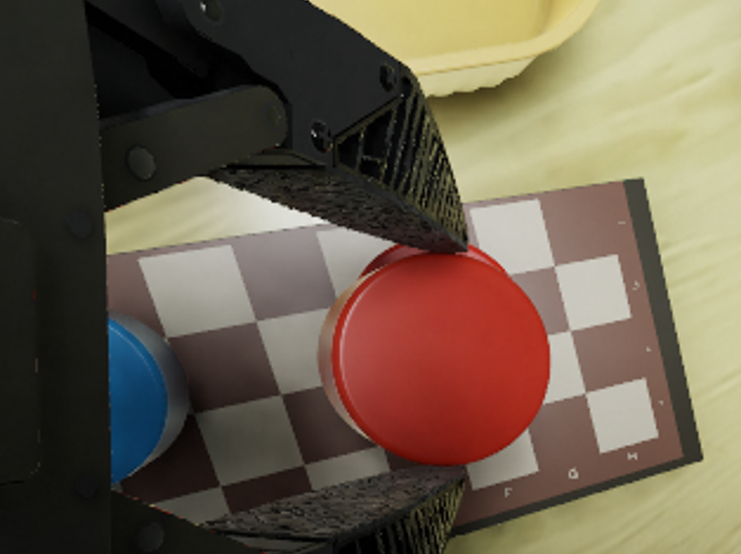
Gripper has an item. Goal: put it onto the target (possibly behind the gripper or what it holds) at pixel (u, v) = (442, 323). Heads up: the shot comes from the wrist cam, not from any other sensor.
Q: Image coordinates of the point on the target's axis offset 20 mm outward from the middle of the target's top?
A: x=449, y=321
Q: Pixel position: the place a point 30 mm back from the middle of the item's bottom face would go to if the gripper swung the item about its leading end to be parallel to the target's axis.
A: x=428, y=361
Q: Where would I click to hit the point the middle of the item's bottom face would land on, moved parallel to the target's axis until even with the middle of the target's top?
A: x=414, y=357
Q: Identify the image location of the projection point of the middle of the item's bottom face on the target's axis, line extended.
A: x=448, y=322
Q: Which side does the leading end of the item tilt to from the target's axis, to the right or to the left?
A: left
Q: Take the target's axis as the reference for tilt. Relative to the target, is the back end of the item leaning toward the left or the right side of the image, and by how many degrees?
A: Toward the right side, 8 degrees
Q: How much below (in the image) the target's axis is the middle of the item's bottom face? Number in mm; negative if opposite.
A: +11
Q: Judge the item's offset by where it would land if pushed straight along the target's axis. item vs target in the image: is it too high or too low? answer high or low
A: low
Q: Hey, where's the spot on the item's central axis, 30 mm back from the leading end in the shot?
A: x=444, y=360
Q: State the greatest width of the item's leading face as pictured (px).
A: 194 px
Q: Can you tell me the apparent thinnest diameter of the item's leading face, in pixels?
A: 183 px
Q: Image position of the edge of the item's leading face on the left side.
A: x=316, y=360
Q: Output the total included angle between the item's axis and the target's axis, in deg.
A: 8°
